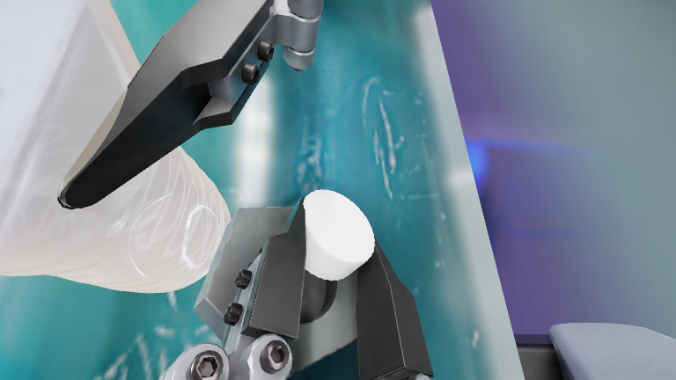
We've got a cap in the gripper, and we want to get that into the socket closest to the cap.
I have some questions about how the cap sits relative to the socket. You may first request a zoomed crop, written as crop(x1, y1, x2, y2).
crop(190, 110, 390, 310)
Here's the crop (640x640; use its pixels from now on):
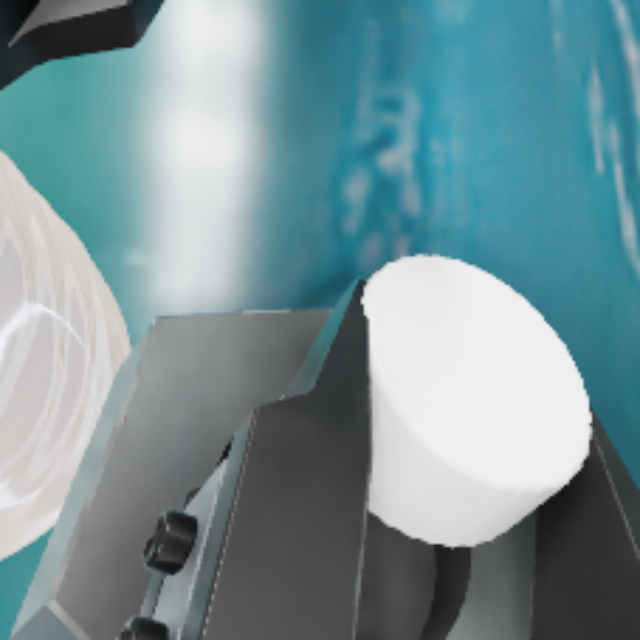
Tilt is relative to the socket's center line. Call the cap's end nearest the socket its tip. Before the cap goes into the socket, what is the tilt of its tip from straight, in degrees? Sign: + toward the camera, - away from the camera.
+5°
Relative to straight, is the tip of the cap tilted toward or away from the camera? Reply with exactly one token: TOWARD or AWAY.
TOWARD
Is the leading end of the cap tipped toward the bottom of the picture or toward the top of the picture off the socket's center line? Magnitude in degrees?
Down, 6 degrees
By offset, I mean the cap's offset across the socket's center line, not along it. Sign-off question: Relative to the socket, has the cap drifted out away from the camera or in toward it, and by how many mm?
Out away from the camera, 13 mm
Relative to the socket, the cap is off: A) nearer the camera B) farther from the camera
B
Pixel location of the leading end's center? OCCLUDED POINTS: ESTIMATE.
(423, 421)
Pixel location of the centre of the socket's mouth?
(351, 523)
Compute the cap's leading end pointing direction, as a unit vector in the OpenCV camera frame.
[-0.57, 0.62, 0.53]
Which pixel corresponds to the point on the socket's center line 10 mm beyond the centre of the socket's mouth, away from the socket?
(390, 497)
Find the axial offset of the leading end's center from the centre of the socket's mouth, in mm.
8 mm
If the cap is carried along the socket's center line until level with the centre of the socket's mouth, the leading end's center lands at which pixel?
(391, 444)
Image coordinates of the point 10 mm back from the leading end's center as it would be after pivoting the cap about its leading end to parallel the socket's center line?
(464, 390)
